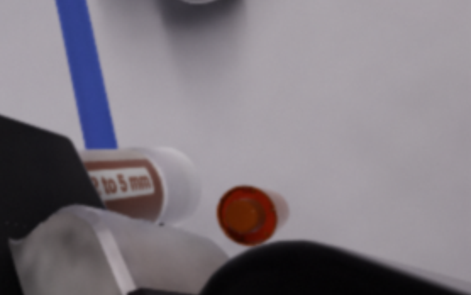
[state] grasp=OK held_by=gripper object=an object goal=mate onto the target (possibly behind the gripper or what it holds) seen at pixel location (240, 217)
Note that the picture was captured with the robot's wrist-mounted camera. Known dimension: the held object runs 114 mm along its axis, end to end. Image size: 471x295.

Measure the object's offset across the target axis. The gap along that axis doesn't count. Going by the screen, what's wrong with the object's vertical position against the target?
It's high
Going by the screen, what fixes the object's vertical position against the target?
Bring it lower
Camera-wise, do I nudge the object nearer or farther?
farther
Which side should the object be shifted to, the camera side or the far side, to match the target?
The far side, 4.7 mm.
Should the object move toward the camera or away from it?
away
